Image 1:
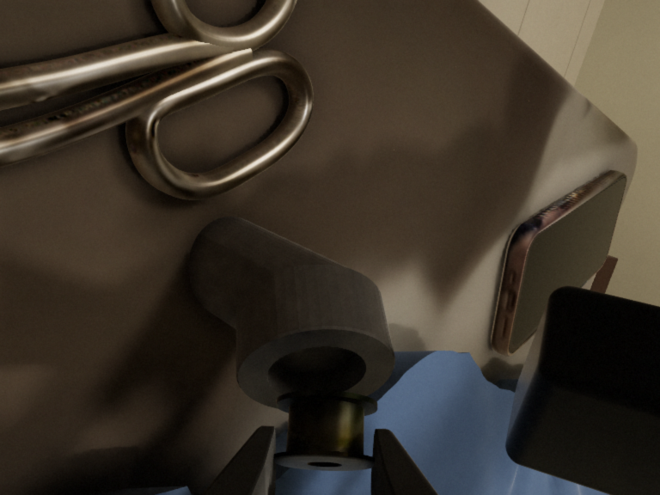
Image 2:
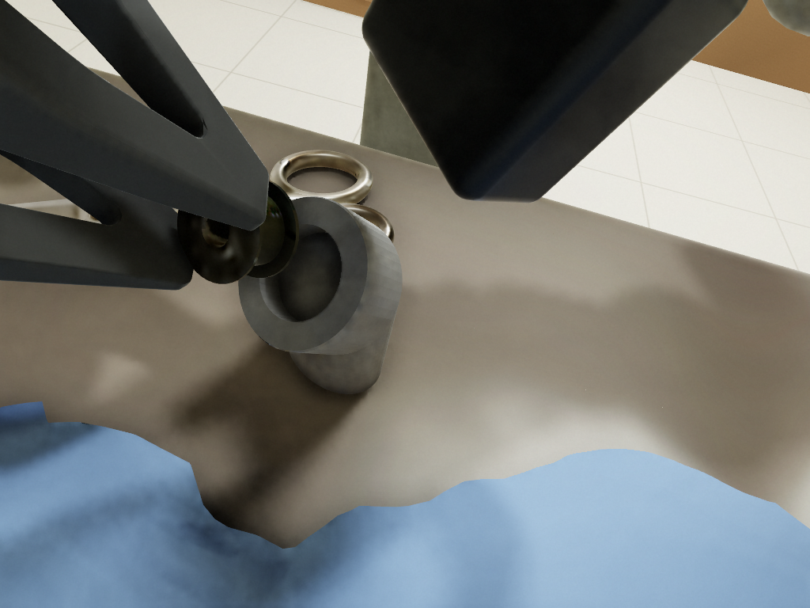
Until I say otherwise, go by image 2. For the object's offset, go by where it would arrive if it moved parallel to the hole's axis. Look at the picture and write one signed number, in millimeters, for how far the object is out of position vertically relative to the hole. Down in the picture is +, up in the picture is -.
-6.0 mm

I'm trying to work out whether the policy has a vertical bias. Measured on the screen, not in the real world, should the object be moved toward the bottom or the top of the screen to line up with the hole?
Bottom

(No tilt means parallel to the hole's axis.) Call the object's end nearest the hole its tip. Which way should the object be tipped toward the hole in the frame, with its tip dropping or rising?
dropping

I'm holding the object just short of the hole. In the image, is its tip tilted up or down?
Up

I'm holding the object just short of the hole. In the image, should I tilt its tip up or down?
Down

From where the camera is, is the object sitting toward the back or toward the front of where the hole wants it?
back

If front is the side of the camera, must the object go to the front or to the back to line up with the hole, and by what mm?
To the front, 4.7 mm.
